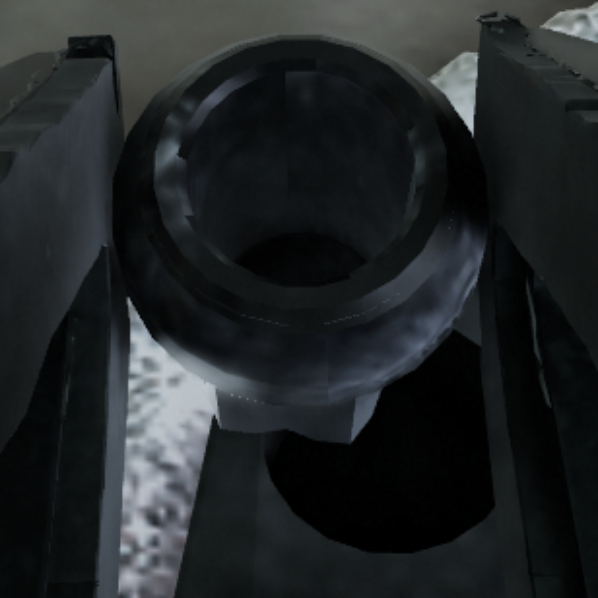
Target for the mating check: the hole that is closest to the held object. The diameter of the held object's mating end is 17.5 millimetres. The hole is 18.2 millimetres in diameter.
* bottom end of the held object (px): (299, 331)
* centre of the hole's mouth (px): (390, 428)
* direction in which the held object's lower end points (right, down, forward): [-0.05, 0.42, 0.91]
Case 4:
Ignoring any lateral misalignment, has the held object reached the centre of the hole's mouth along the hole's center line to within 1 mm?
no
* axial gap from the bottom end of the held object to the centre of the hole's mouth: 6.5 mm
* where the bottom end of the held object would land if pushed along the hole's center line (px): (299, 374)
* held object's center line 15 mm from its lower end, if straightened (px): (298, 217)
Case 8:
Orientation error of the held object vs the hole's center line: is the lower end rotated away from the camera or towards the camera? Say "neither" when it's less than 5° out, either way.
away
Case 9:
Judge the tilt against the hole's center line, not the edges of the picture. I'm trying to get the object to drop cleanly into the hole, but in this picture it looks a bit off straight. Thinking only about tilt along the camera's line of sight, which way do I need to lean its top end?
Away from the camera
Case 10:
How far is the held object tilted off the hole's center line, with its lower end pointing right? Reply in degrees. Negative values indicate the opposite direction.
-1
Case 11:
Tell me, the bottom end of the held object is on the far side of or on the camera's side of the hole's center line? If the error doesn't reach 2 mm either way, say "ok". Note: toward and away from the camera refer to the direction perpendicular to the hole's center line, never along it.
far side
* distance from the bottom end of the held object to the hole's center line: 7.8 mm
